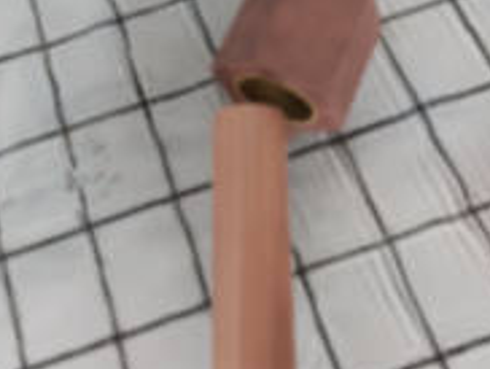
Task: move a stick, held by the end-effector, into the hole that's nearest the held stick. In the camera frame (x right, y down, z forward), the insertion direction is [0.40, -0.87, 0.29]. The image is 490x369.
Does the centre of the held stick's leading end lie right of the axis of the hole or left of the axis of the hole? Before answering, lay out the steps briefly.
Leading end at [248, 115], hole at [275, 100]
Gap along the axis ≈ 8.2 mm
Pushed straight in, it lands at [257, 96]
Its miss has a component of 17.5 px left
Scale that way ≈ 2.8 px/mm
Offset = 17.5 / 2.8 = 6.2 mm
So: Left

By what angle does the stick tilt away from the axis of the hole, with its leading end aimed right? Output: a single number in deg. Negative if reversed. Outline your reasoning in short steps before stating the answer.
Leading end at [248, 115]
50 mm back along its center line: [251, 258]
If it were straight, that would be at [188, 245]
The difference has a component of 62.8 px right
At about 3.05 px/mm, that's 62.8 / 3.05 = 20.6 mm
Its rear end leans asin(20.6 / 50) = 24° that way, so its leading end points left
So: -24

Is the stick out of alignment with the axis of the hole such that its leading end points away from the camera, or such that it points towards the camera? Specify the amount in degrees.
4° away

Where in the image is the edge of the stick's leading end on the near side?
[253, 101]

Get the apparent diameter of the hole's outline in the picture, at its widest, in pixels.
81

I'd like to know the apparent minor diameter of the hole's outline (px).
31

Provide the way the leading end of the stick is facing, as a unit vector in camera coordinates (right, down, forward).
[-0.02, -0.95, 0.32]

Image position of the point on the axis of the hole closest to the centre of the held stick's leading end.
[266, 120]
